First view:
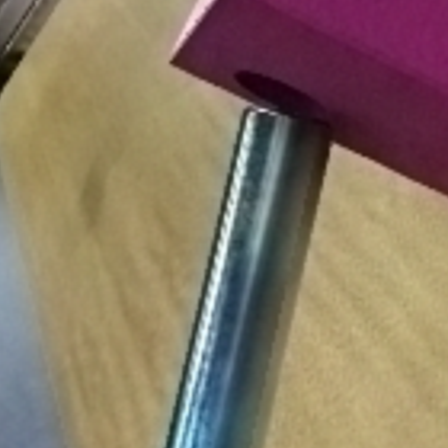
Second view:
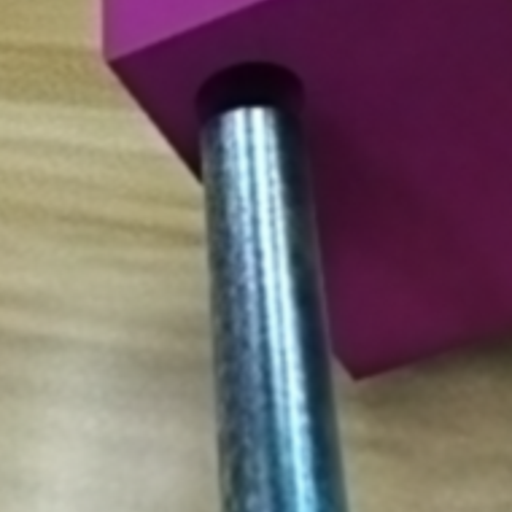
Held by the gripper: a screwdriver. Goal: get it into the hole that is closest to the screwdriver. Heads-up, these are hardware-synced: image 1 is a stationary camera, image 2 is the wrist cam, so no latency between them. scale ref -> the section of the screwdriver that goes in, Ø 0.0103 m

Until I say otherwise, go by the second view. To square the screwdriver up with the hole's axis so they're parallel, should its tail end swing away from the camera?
No
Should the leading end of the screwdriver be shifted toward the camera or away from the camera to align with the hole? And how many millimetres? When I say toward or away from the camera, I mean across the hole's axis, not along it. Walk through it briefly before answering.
The second view: leading end at x=252, y=126, hole at x=250, y=101
The first view: leading end at x=290, y=115, hole at x=281, y=95
Let g be the gap along the axis, d the offset away from the second view's camera, and s the offset to the right in the second view
s ≈ -0.2 mm
In the second view it looks 2.5 mm out along the axis: 0.75 g + 0.66 d = 2.5
In the first view it looks 1.9 mm across the axis (right is positive): 0.91 d + 0.42 s = 1.9
Solving: g = 1.4 mm, d = 2.2 mm
Answer: Toward, 2.2 mm
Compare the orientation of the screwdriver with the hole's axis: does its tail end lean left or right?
Left
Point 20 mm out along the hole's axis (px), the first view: x=202, y=262
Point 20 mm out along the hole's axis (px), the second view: x=278, y=279
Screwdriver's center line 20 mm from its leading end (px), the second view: x=269, y=336
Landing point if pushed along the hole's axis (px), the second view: x=250, y=115
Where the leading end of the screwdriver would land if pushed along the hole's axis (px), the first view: x=295, y=104
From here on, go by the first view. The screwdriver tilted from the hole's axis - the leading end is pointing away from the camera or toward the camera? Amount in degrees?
Toward, 10 degrees
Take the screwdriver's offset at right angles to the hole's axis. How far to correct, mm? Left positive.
1.9 mm
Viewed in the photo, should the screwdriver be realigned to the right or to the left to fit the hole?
Left
